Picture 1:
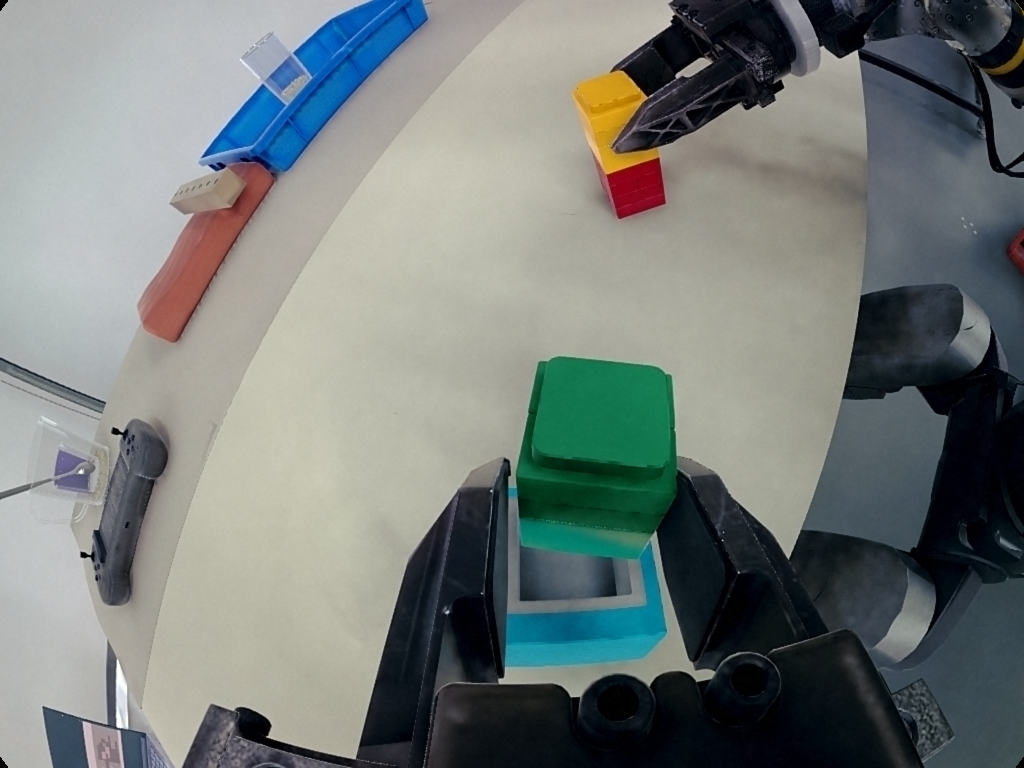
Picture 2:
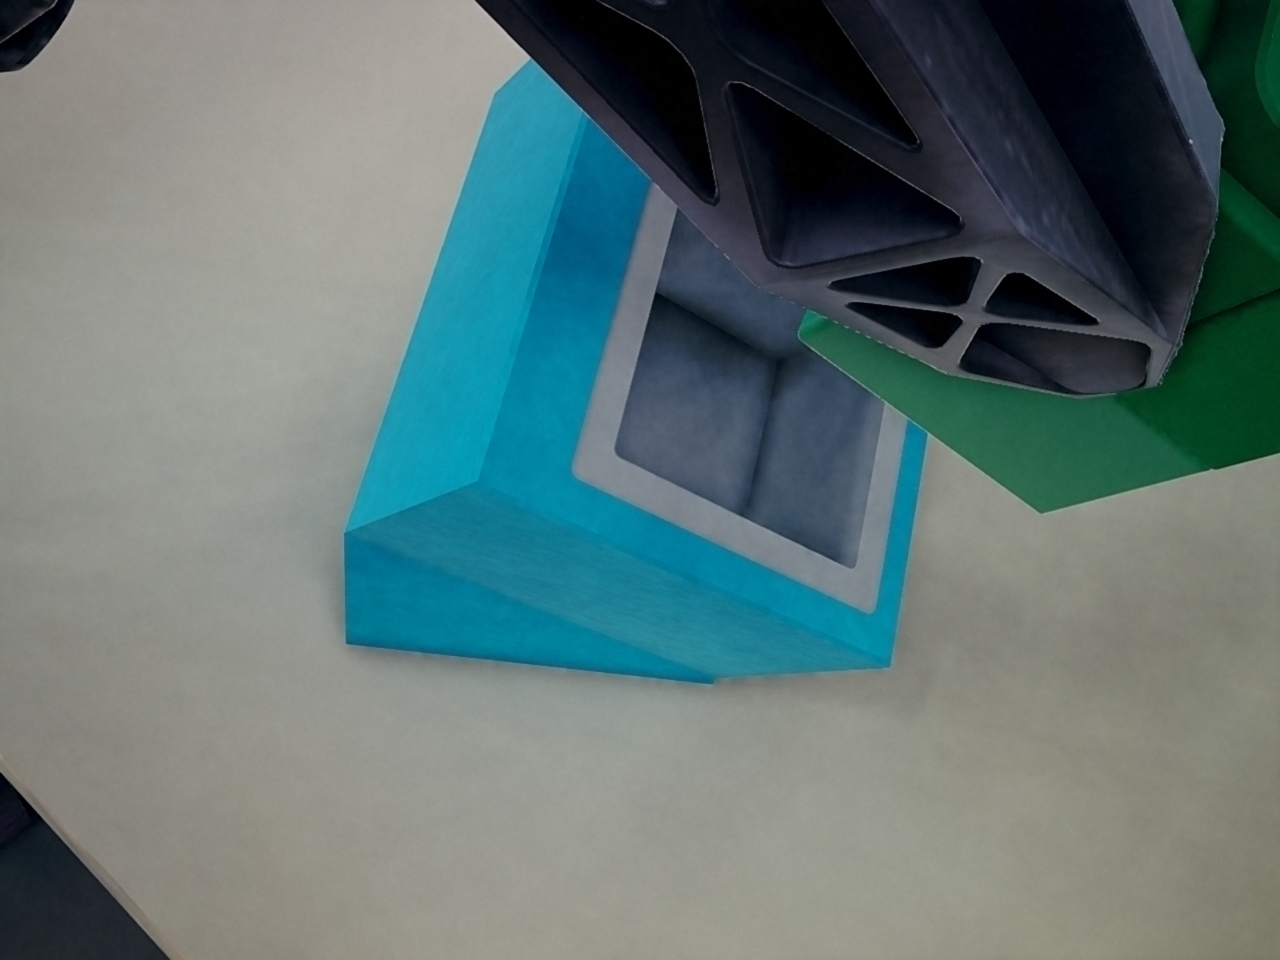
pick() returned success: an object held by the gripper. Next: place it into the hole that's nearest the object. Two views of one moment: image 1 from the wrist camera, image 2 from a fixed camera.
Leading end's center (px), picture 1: (586, 501)
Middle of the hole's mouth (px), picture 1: (571, 549)
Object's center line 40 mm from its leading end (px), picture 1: (603, 415)
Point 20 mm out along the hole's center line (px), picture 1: (576, 520)
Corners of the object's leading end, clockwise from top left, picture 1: (539, 448), (643, 460), (639, 560), (520, 546)
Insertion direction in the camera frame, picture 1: [0.05, 0.75, 0.66]
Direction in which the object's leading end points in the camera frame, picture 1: [0.05, 0.66, 0.75]
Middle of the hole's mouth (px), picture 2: (771, 376)
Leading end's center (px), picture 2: (969, 302)
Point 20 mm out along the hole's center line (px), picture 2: (888, 332)
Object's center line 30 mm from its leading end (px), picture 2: (1239, 165)
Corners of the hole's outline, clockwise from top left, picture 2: (685, 175), (901, 312), (855, 571), (612, 455)
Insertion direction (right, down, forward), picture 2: [-0.55, 0.17, 0.82]
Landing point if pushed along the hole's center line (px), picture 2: (756, 382)
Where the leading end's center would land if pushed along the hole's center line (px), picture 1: (577, 554)
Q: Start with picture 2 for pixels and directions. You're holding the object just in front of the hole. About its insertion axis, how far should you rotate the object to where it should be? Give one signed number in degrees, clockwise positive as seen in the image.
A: -11°
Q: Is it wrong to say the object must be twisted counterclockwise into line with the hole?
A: No
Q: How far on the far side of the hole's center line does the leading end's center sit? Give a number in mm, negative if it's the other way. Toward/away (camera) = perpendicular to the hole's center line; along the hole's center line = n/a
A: -2.7
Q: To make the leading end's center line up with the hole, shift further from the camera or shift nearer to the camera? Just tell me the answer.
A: Further
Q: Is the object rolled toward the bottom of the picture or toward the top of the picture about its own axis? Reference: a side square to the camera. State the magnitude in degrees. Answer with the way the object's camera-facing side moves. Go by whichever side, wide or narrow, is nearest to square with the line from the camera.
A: Down, 34°
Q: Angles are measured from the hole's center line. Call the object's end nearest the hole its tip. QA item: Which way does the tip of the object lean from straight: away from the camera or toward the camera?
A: The tip leans 5° away from the camera.
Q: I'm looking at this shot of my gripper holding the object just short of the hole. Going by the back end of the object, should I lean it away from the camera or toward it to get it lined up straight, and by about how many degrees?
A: Away from the camera, 5°
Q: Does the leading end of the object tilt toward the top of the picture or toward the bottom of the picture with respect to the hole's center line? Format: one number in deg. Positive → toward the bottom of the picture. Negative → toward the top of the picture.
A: 5
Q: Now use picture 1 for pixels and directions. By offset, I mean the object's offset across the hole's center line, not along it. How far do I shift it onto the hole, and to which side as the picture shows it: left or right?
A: 2.2 mm to the left
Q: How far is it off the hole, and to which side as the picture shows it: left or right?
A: 2.2 mm to the right
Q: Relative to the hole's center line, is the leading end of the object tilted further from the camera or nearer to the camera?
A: Further
